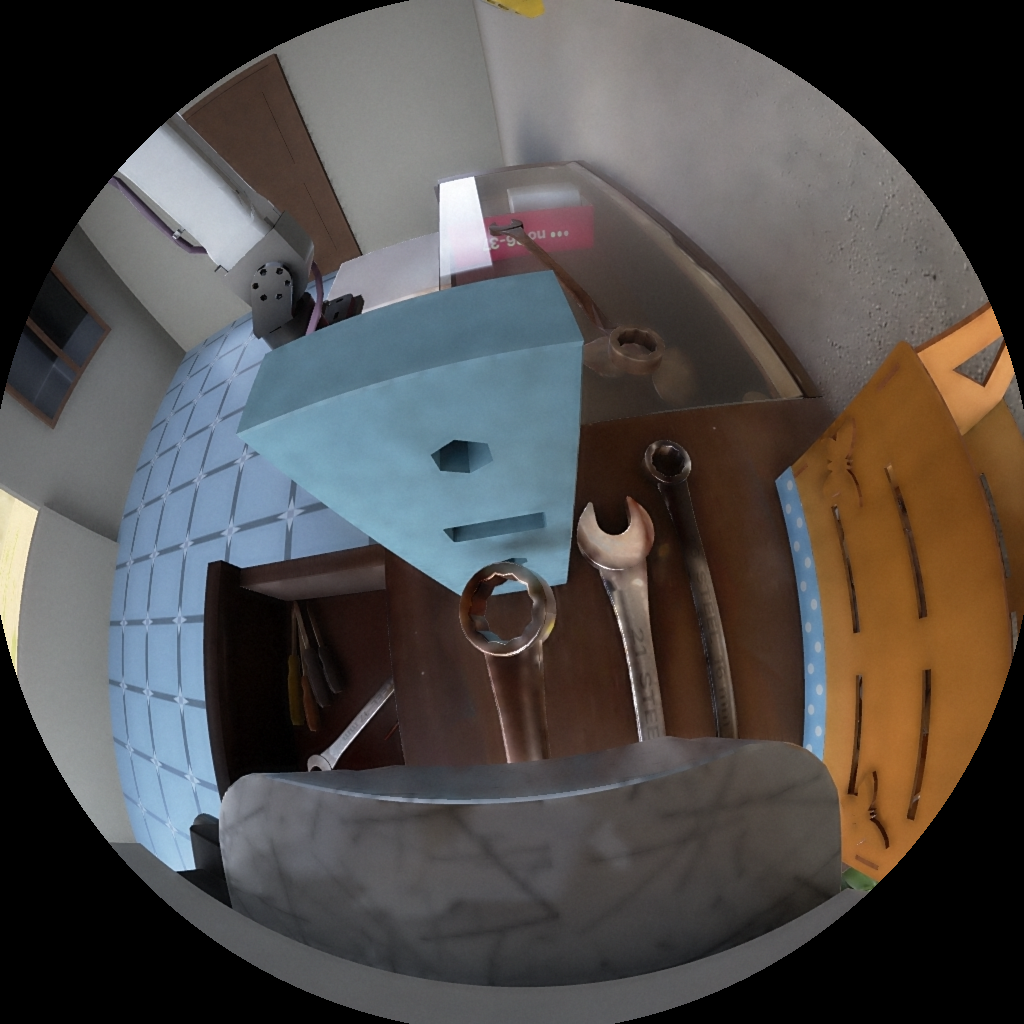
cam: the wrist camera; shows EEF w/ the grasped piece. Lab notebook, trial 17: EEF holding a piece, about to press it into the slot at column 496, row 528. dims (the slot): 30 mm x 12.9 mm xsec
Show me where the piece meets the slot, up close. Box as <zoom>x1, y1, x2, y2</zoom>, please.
<zoom>330, 490, 630, 790</zoom>
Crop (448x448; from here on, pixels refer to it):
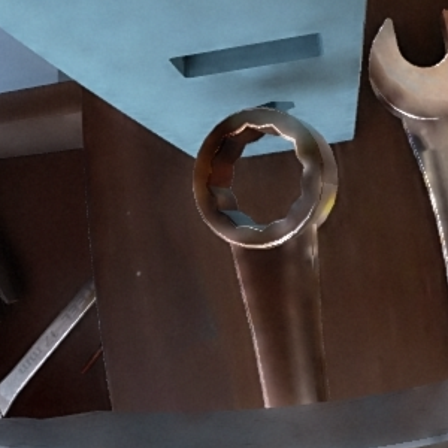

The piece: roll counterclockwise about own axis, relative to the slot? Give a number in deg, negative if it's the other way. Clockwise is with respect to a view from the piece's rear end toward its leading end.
16

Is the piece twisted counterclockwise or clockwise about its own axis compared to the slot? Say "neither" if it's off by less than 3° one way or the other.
Counterclockwise

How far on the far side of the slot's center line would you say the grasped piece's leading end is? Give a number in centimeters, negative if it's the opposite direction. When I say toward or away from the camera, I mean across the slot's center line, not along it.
1.47

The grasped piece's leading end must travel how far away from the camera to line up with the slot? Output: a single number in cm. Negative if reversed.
-1.47

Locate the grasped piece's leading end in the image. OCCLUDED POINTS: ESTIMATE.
(255, 112)

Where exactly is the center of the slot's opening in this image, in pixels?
(249, 57)

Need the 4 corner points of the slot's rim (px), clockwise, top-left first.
(167, 58), (322, 31), (324, 55), (185, 78)

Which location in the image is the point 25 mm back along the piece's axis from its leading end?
(271, 225)

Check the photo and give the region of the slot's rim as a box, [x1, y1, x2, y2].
[167, 31, 324, 78]

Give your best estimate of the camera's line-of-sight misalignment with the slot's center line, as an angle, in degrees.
69

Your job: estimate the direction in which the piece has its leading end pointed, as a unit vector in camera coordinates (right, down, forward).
[-0.14, -0.91, 0.40]

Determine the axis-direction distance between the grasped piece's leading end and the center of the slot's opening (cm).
0.76

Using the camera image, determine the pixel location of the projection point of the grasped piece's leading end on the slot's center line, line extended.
(253, 93)

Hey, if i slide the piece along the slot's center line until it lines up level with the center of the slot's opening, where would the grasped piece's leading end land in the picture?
(251, 80)

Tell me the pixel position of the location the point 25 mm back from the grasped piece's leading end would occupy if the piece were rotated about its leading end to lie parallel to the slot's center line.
(270, 225)
